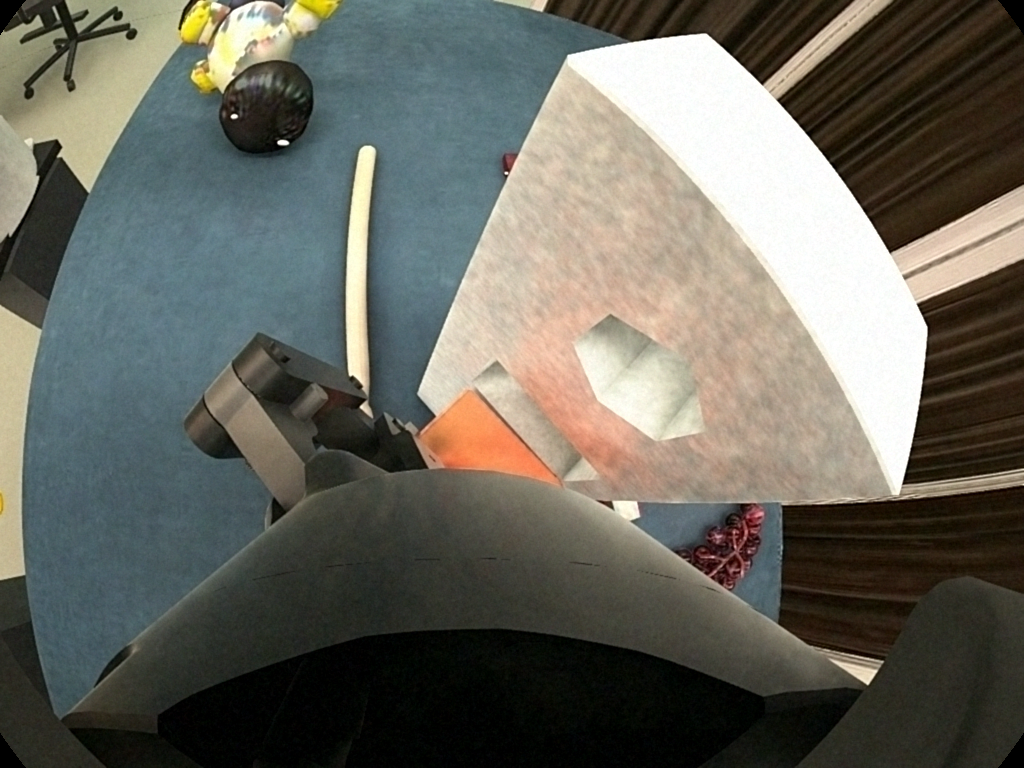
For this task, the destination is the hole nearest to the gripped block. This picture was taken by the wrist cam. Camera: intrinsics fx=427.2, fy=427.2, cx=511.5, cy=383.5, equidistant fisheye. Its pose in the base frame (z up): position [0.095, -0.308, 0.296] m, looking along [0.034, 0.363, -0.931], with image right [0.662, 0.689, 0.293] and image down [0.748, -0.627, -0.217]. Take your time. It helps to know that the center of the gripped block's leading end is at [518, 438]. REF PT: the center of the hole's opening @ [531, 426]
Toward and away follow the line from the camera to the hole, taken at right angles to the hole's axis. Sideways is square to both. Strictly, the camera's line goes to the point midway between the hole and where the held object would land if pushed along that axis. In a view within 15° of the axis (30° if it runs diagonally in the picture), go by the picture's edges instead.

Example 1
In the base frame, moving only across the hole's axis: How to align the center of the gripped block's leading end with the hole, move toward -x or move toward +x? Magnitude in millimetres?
0 mm
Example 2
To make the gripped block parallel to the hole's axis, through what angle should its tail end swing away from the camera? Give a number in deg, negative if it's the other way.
-14
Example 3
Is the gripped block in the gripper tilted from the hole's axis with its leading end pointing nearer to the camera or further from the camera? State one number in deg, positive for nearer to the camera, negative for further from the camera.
14
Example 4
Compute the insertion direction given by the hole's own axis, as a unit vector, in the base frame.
[0.00, 1.00, 0.00]
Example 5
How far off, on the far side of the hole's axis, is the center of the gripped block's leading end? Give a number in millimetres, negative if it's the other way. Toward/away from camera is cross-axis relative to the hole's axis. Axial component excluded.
5
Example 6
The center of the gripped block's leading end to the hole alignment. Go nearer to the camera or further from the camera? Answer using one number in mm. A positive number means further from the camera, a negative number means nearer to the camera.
-5
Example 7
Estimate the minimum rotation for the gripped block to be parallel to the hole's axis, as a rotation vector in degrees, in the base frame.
[-14, 0, -2]
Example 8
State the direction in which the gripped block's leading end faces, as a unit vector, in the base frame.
[-0.03, 0.97, 0.24]
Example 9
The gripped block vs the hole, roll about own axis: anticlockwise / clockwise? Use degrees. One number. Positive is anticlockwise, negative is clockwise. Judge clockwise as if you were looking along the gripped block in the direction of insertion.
-3
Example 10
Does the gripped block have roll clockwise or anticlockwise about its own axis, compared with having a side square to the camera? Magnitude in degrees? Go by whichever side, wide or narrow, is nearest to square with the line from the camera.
11° clockwise
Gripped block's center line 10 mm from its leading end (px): [500, 455]
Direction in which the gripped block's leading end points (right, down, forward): [0.72, -0.69, 0.12]
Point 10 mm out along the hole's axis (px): [514, 443]
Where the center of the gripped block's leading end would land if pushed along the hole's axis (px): [528, 428]
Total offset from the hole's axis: 5 mm
